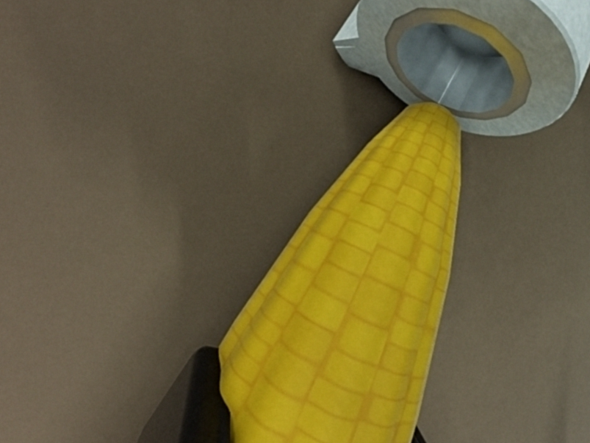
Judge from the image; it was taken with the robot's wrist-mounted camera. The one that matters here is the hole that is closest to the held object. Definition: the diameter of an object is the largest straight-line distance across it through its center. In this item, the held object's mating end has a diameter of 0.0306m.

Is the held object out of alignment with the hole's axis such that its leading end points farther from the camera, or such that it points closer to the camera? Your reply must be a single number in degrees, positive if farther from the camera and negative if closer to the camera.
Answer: 6
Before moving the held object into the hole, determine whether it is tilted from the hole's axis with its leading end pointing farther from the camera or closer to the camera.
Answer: farther
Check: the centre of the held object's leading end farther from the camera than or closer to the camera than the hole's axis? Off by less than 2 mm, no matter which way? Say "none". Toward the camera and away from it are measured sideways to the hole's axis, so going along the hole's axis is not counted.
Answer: farther
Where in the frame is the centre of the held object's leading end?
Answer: (435, 113)
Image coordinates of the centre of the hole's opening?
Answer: (450, 74)
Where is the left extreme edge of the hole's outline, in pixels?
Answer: (396, 47)
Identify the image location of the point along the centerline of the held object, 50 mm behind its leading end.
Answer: (370, 262)
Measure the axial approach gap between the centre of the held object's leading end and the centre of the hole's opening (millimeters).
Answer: 3 mm
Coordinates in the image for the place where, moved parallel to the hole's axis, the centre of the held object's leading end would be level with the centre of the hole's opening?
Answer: (439, 106)
